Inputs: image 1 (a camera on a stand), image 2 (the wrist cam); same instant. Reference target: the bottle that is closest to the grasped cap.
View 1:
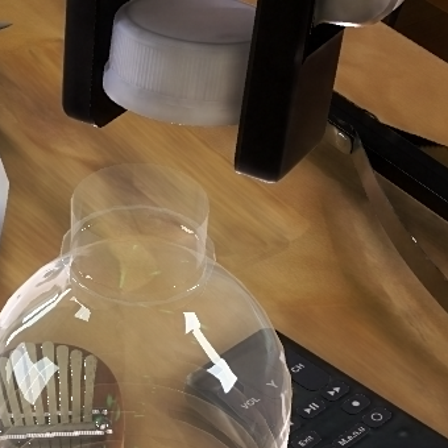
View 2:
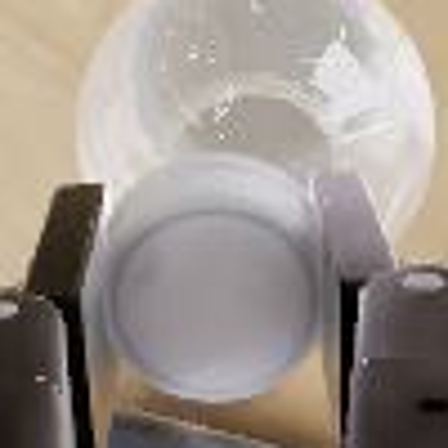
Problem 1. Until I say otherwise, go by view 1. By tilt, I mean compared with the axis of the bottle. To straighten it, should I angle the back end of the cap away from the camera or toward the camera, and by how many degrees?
Toward the camera, 10 degrees

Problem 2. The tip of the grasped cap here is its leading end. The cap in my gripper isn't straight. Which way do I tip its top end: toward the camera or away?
Toward the camera.

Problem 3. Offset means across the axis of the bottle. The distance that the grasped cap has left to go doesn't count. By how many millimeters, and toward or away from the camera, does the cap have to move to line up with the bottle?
3 mm toward the camera.

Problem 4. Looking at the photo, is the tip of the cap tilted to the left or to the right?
To the left.

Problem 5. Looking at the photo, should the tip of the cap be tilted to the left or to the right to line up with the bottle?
To the right.

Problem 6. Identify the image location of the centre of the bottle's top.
[137, 247]

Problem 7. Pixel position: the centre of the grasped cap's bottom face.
[189, 91]

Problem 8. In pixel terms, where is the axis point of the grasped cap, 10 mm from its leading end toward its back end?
[197, 30]

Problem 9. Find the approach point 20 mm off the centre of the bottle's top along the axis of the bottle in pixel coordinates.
[142, 152]

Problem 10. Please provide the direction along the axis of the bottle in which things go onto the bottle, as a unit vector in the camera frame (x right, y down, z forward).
[0.00, 0.71, 0.70]

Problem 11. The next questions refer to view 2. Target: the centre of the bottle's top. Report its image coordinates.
[253, 166]

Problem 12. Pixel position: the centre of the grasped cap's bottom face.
[214, 259]

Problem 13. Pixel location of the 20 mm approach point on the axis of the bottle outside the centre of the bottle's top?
[252, 193]

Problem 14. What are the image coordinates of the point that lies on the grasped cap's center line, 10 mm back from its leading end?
[215, 295]

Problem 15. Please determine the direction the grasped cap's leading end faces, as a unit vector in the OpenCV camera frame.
[0.02, -0.36, 0.93]

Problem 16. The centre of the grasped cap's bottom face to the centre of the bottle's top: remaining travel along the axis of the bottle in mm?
30 mm

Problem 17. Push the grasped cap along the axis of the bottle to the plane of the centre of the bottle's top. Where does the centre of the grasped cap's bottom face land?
[221, 209]

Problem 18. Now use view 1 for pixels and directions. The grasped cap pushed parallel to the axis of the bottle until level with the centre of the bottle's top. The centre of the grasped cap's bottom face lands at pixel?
[178, 238]

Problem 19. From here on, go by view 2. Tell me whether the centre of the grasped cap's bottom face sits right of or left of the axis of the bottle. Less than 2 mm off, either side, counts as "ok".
Left

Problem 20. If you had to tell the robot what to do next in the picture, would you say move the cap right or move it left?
I'd say move it right.
